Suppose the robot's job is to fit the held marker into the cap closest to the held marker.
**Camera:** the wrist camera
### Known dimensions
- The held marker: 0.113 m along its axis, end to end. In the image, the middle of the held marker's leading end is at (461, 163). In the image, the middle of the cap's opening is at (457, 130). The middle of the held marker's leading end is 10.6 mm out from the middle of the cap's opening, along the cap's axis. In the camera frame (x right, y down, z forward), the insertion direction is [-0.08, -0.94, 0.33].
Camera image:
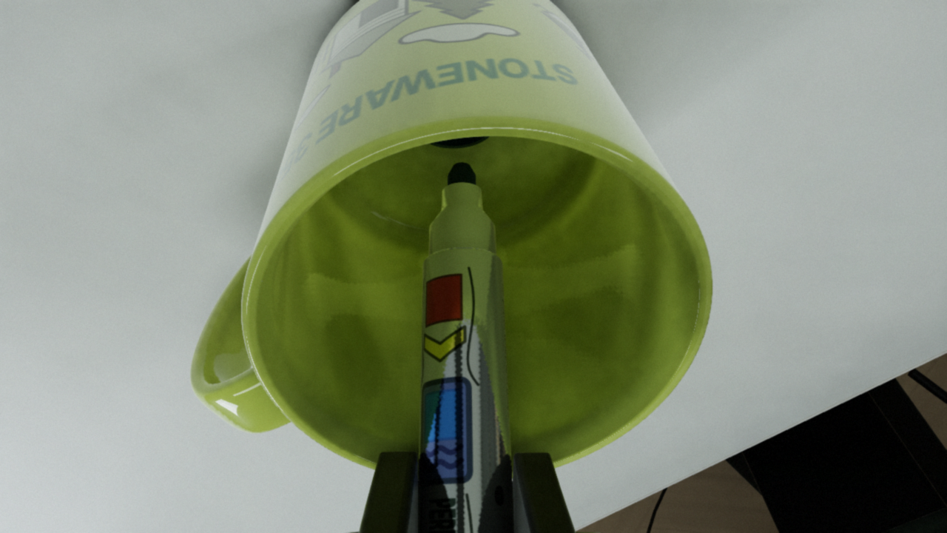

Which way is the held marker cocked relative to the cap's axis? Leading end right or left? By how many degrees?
Right, 3°

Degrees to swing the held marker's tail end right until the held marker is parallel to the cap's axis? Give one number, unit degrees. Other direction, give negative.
3

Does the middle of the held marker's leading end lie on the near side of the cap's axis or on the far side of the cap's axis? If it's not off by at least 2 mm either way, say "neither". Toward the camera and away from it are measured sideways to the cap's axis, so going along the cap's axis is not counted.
Near side

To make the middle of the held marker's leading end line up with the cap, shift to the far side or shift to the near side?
Far side

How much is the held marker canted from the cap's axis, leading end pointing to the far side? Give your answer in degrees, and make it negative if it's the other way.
4

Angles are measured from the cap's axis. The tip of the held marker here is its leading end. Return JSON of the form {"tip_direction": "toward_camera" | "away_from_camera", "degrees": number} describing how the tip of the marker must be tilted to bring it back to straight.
{"tip_direction": "toward_camera", "degrees": 4}
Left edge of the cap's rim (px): (424, 132)
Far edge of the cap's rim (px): (458, 145)
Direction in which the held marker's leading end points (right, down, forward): [-0.02, -0.92, 0.39]
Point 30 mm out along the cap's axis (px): (466, 248)
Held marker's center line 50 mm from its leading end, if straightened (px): (479, 381)
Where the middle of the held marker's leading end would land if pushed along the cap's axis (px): (458, 122)
